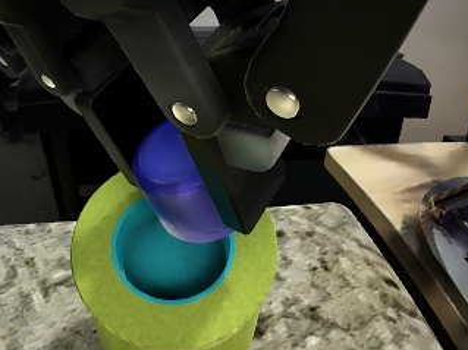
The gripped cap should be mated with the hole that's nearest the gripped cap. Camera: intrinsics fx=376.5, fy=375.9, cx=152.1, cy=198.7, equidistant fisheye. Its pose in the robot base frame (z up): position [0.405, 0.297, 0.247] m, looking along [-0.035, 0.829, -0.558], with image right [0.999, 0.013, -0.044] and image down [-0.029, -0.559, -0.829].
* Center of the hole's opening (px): (172, 243)
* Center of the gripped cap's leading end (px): (207, 198)
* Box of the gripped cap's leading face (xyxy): [159, 160, 258, 243]
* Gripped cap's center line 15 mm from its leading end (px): (192, 165)
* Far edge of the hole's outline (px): (172, 193)
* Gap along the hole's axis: 8.0 mm
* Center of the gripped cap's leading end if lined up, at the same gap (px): (171, 233)
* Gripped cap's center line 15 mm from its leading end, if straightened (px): (208, 172)
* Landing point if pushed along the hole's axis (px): (206, 210)
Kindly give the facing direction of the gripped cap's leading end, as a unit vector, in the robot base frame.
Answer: [0.34, 0.27, -0.90]
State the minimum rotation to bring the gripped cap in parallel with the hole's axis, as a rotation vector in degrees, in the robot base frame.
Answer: [11, 15, 8]
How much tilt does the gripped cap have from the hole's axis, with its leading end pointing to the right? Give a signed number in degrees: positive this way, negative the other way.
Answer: 17.1
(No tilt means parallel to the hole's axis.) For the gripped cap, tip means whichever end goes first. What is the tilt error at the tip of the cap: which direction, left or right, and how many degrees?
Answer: Right, 17.1°
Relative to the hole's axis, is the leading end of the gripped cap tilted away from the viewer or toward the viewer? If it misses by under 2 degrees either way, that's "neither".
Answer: Toward
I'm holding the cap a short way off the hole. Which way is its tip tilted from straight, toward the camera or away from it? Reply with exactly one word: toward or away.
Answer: toward
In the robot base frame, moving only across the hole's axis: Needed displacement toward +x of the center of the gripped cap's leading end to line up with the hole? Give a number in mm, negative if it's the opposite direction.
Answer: -11.1
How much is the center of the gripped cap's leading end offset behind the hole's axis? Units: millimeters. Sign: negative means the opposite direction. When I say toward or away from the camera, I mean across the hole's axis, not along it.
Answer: 11.1
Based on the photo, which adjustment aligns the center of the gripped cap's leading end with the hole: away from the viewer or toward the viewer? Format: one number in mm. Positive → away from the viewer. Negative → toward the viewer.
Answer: -11.1
